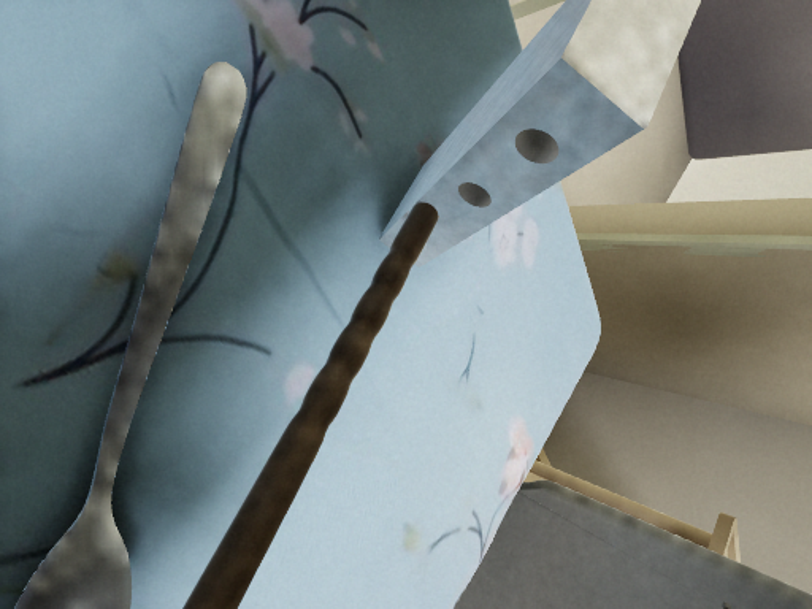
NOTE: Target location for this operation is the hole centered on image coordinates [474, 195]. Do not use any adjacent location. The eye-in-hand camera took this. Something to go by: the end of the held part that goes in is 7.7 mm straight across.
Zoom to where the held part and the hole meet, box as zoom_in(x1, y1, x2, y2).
zoom_in(350, 140, 510, 300)
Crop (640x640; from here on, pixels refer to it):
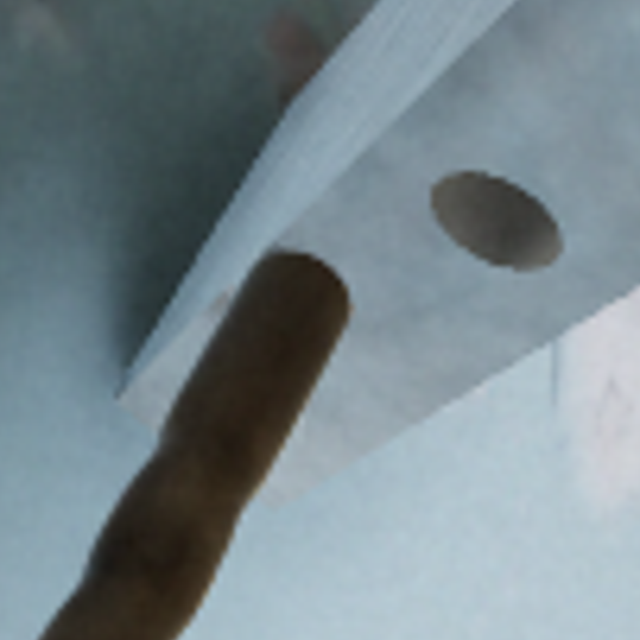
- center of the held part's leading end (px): [303, 286]
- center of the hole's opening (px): [495, 222]
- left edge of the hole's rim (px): [433, 186]
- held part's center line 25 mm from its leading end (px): [154, 558]
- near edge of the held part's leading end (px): [321, 250]
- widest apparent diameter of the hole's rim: 143 px
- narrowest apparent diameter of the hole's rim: 82 px
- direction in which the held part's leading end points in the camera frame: [0.39, -0.77, 0.51]
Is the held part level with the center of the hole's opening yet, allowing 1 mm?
no
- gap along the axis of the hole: 8.9 mm
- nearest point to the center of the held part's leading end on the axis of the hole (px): [439, 325]
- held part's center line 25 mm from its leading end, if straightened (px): [127, 589]
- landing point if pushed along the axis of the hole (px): [361, 187]
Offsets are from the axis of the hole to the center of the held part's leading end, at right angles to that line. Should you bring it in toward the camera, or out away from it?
In toward the camera
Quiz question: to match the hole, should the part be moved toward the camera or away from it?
Toward it
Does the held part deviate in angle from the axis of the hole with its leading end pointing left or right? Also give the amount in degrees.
left, 2°
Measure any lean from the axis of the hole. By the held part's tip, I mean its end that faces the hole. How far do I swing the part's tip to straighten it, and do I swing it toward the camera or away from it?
13°, toward the camera
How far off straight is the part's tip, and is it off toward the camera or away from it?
13°, away from the camera
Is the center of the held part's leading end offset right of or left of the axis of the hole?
left
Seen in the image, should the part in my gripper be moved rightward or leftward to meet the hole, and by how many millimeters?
Rightward, 9.1 mm
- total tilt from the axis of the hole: 13°
